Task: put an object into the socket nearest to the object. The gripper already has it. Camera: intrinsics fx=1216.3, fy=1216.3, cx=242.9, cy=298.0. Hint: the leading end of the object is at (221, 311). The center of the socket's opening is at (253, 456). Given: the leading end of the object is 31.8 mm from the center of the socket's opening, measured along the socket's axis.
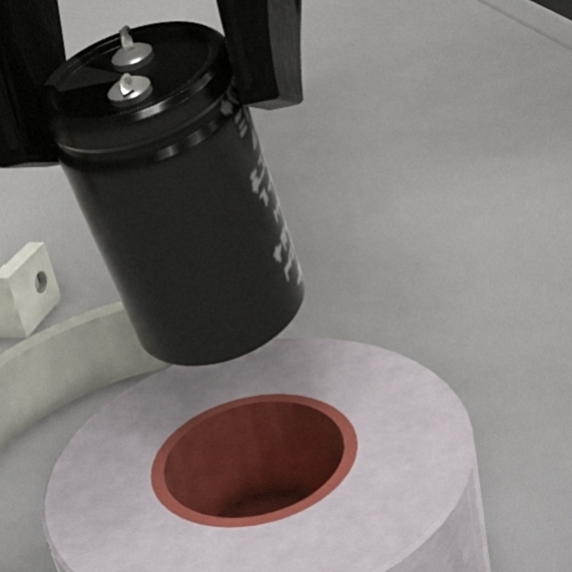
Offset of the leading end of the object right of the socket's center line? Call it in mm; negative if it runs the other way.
1

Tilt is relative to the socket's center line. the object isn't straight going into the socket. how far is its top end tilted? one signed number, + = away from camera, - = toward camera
-7.0°

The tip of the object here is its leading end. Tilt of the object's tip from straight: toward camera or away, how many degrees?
Away, 7.0°
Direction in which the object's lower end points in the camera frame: [0.28, 0.76, 0.59]

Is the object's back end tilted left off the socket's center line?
Yes

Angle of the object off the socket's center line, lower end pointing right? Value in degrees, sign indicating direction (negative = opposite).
6.0
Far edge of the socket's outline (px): (241, 405)
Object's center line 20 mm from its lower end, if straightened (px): (195, 198)

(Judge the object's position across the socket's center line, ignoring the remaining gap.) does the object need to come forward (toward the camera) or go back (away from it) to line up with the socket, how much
back, 4 mm
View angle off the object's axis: 53.4 degrees
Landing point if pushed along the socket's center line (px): (259, 468)
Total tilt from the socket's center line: 9.2 degrees
